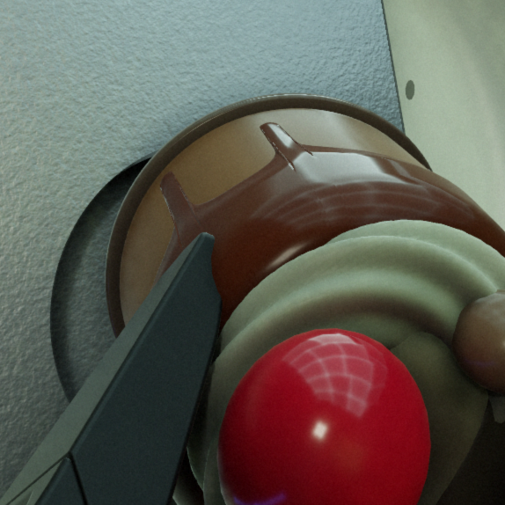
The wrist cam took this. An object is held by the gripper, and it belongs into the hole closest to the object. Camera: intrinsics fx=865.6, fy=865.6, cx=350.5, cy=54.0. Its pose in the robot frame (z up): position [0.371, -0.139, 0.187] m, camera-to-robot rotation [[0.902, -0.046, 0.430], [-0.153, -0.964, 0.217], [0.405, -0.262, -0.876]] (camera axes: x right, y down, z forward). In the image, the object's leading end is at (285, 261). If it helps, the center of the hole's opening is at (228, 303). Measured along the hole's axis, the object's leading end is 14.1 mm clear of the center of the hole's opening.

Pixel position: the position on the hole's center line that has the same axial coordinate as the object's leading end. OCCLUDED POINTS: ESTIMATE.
(251, 302)
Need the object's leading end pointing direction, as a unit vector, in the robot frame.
[0.13, 0.37, -0.92]
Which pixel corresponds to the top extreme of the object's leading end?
(287, 90)
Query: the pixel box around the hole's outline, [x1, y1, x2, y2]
[51, 137, 380, 490]
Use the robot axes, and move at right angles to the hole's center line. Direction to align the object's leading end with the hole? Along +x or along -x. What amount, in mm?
7.1 mm -x
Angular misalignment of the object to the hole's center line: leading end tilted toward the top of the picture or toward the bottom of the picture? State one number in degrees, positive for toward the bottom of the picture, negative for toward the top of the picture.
-22
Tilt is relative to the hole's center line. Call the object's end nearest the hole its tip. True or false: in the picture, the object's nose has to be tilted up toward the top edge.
False
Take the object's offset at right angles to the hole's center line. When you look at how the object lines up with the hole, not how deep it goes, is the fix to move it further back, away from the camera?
No
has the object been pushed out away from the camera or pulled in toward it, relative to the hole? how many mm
pushed out away from the camera, 6.7 mm
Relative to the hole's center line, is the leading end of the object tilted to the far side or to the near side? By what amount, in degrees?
7 deg to the far side
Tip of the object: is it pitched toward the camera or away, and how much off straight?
Away, 7°
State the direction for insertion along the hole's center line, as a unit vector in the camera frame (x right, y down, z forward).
[-0.40, 0.26, 0.88]
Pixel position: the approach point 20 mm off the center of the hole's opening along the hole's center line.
(262, 302)
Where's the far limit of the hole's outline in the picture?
(381, 286)
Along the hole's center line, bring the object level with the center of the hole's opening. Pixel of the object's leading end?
(260, 265)
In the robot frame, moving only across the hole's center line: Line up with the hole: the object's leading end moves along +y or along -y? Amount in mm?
5.9 mm -y
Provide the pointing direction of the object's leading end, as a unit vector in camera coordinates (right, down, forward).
[-0.31, -0.13, 0.94]
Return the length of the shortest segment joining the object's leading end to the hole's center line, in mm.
9.2
